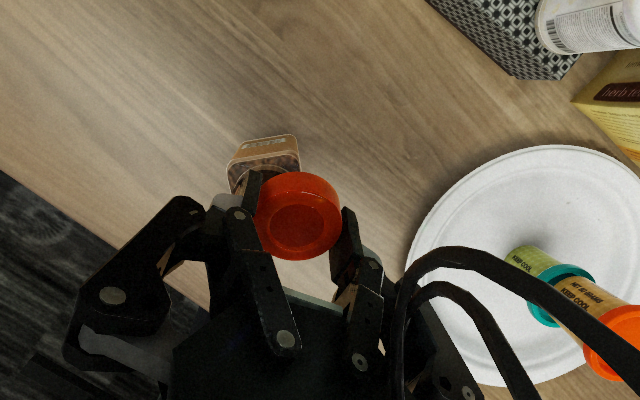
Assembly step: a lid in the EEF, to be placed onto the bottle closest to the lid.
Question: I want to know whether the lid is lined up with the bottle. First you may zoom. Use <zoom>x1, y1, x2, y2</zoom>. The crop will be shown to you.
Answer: <zoom>190, 90, 400, 300</zoom>
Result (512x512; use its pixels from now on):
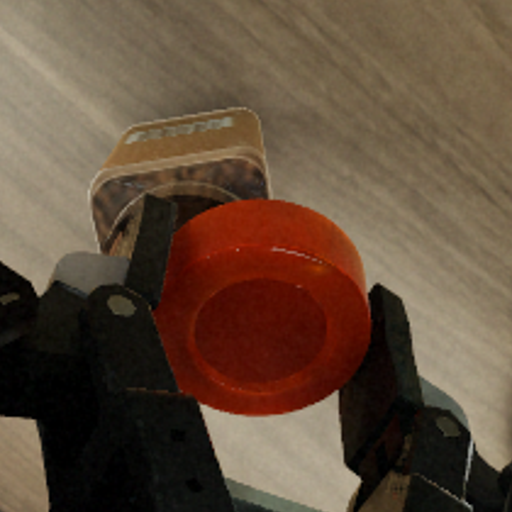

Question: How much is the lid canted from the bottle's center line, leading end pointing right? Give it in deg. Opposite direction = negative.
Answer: -1

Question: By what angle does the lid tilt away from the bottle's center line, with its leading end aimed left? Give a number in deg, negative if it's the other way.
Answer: 1

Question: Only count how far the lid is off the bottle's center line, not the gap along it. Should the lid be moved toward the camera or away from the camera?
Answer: away from the camera

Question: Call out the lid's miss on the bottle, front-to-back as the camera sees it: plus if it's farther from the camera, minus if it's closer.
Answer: -1 mm

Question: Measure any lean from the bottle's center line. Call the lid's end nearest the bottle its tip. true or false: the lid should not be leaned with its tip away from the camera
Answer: false

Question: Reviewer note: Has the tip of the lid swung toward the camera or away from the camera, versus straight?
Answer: The tip has swung 18° toward the camera.

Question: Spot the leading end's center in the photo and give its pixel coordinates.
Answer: [259, 288]

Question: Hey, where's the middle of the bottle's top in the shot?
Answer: [185, 277]

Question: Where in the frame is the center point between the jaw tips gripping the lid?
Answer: [257, 272]

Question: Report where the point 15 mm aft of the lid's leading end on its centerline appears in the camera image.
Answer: [261, 333]

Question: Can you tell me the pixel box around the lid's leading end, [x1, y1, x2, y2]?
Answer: [152, 197, 364, 369]

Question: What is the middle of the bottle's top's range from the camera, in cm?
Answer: 21.6 cm

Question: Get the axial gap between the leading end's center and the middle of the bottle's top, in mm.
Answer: 9 mm

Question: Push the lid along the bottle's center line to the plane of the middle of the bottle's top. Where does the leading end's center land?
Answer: [258, 276]
